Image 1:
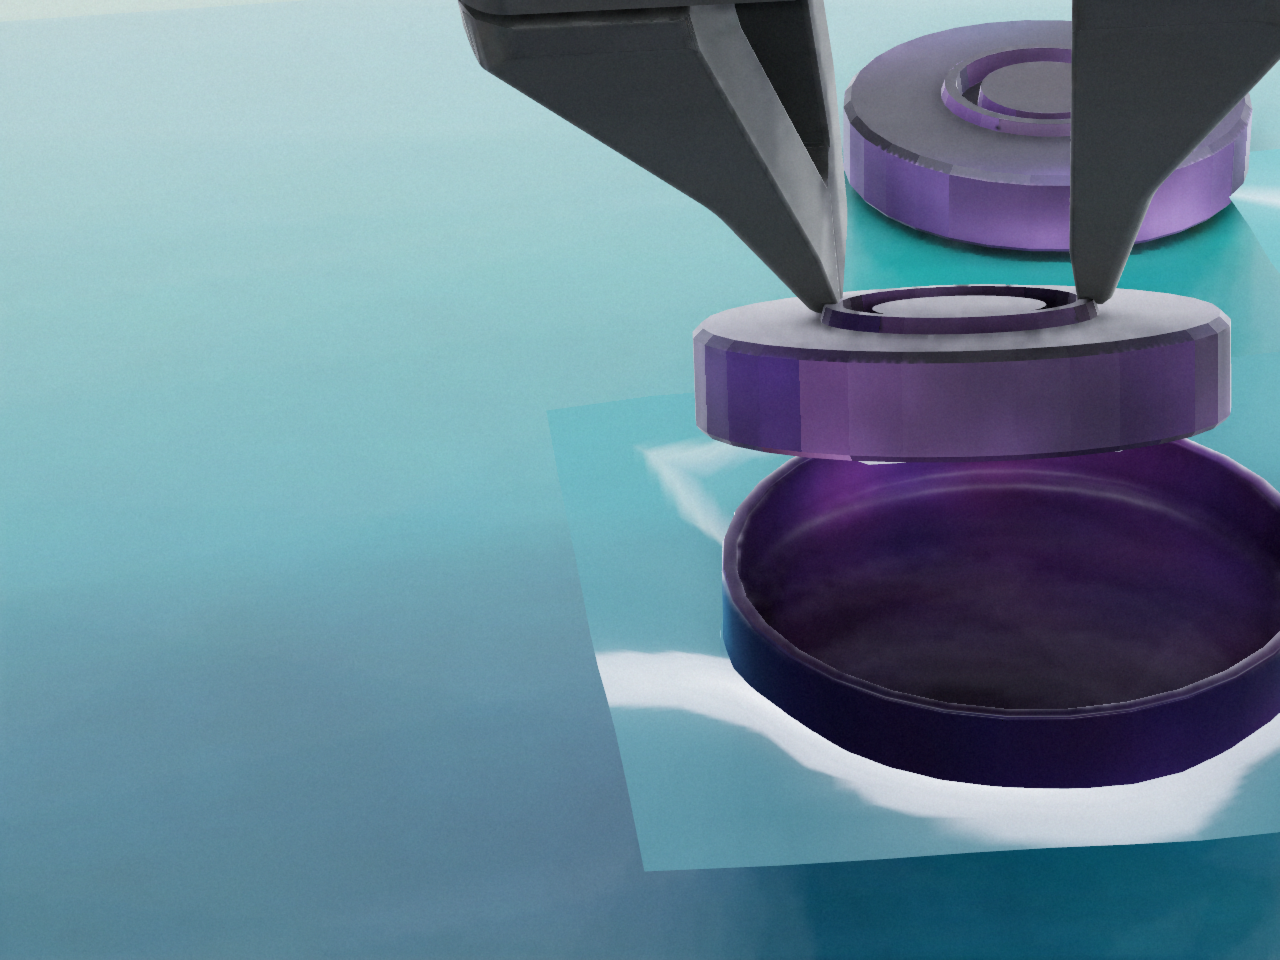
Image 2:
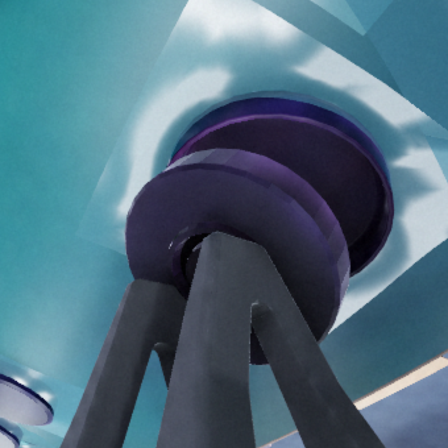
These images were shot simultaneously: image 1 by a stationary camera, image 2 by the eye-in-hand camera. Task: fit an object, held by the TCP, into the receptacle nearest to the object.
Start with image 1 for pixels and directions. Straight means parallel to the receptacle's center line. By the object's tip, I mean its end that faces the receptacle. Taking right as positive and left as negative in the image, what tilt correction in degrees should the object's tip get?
-3°
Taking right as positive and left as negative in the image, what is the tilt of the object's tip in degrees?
3°
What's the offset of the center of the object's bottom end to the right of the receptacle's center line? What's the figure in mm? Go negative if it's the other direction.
-6
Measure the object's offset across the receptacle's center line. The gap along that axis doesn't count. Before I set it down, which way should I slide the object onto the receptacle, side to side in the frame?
Right
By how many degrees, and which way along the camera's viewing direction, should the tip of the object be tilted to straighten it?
20° away from the camera
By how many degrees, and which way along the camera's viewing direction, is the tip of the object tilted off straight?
20° toward the camera
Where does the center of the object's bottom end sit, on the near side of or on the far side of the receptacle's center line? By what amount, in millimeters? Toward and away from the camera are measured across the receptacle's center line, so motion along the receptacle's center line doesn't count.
Far side, 4 mm
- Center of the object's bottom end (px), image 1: (961, 431)
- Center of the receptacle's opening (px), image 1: (1018, 550)
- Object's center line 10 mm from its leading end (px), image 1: (959, 335)
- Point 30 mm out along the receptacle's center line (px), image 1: (1026, 291)
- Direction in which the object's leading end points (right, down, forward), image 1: [0.04, 0.98, 0.17]
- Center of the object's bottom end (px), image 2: (242, 251)
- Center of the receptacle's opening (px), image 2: (275, 217)
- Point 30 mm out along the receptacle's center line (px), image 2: (264, 308)
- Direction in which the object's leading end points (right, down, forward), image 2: [0.45, -0.54, 0.71]
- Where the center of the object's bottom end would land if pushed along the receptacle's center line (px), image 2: (248, 219)
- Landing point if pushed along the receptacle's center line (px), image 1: (959, 528)
